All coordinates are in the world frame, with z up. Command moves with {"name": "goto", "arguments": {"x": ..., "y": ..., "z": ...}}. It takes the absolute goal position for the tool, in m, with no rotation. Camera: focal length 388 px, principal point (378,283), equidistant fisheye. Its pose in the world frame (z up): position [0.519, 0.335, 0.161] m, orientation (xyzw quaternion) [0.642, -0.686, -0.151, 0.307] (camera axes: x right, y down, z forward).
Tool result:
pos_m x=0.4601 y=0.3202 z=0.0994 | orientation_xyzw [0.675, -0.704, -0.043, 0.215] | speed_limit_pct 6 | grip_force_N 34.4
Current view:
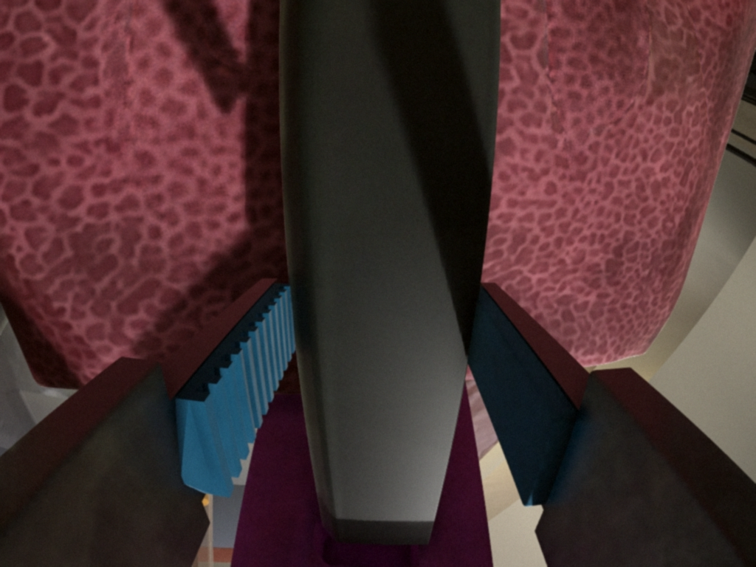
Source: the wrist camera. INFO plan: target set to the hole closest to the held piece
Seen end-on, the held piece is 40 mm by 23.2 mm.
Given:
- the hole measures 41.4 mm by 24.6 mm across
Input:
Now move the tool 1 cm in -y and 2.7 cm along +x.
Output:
{"name": "goto", "arguments": {"x": 0.4871, "y": 0.3102, "z": 0.0994}}
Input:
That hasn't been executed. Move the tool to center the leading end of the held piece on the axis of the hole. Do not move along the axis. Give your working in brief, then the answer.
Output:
Now at x=0.4601 y=0.3202 z=0.0994
Move by x=0.0000 y=0.0049 z=0.0049
x: 0.4601 + 0.0000 = 0.4601
y: 0.3202 + 0.0049 = 0.3251
z: 0.0994 + 0.0049 = 0.1043
Answer: {"name": "goto", "arguments": {"x": 0.4601, "y": 0.3251, "z": 0.1043}}
